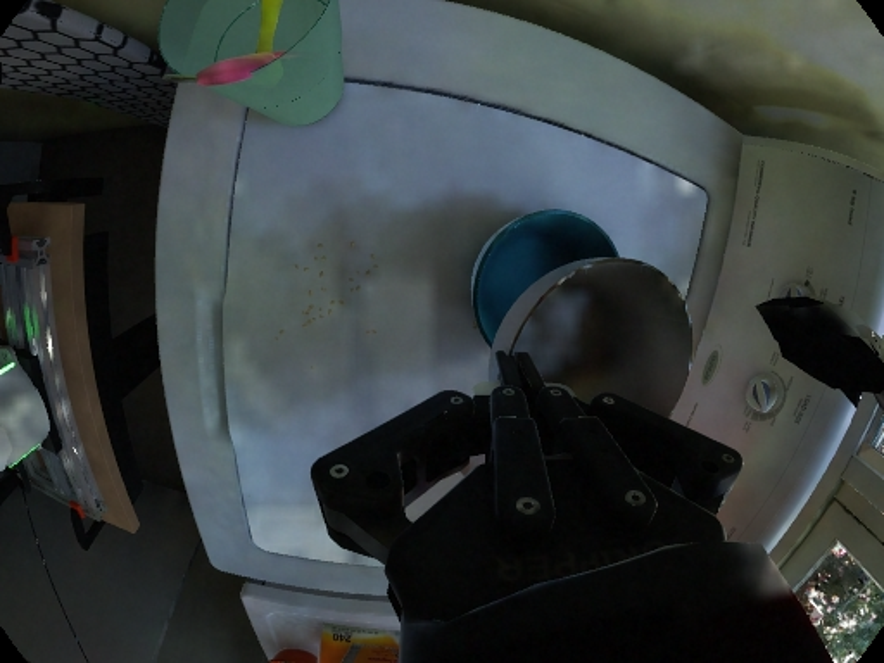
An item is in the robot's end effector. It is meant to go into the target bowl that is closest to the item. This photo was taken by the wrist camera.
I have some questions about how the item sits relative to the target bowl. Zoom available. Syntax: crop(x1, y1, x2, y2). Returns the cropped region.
crop(320, 110, 690, 480)
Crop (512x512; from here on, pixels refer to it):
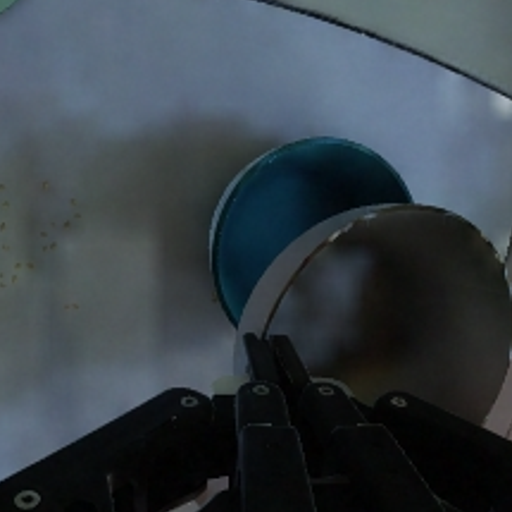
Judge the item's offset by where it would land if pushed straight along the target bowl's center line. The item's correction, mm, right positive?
5.4 mm
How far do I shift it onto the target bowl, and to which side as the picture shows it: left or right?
5.4 mm to the right
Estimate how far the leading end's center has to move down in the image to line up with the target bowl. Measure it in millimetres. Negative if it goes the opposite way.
-23.1
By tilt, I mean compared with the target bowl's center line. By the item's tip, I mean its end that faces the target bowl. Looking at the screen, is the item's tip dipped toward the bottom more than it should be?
Yes
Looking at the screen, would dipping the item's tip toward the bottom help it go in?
No
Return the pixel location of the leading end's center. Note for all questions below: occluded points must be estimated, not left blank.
x=334, y=318
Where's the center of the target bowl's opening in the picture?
x=325, y=255
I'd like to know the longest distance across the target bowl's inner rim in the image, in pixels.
218 px
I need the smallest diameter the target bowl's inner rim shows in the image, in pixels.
193 px
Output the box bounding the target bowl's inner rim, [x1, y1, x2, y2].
[218, 143, 415, 356]
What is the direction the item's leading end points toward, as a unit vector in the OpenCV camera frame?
[-0.12, -0.27, 0.96]
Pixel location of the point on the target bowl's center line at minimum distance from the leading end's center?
x=350, y=270
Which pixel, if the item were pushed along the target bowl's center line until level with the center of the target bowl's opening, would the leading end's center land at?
x=311, y=299
